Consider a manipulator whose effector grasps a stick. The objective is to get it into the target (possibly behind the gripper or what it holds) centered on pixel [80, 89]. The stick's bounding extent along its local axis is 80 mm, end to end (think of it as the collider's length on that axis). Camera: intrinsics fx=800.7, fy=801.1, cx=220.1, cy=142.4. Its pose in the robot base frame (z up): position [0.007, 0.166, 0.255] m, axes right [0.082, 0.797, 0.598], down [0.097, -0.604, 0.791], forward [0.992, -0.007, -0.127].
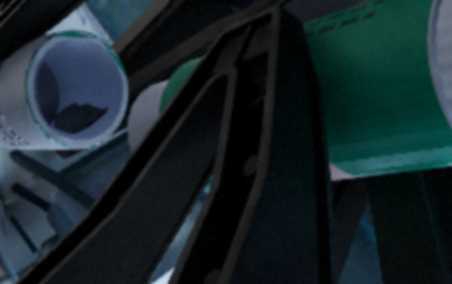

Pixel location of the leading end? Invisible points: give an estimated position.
[172, 135]
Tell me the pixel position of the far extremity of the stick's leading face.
[212, 131]
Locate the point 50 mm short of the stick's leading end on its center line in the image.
[385, 87]
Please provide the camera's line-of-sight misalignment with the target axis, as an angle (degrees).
31.2 deg
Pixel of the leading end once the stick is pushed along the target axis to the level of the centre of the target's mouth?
[98, 136]
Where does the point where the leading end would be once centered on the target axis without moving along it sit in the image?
[153, 81]
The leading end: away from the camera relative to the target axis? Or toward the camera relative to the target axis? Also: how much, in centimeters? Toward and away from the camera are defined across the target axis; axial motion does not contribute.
Away, 0.4 cm
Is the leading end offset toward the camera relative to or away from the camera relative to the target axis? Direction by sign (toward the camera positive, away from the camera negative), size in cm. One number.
-0.4
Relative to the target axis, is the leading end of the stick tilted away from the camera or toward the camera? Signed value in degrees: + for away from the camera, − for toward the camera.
+0.2
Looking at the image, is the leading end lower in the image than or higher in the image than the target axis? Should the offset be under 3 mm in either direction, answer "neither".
Lower
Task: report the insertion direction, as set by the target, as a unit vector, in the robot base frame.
[0.70, -0.53, -0.48]
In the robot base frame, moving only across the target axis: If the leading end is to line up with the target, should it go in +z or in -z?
-z
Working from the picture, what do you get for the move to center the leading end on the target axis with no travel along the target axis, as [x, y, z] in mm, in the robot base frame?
[-4.0, 3.3, -9.3]
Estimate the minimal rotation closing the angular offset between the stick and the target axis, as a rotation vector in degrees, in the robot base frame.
[5, 5, 2]
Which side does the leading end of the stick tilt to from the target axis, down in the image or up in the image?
Down
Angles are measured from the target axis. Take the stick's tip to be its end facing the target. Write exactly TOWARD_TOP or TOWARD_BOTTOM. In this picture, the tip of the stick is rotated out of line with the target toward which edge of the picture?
TOWARD_BOTTOM
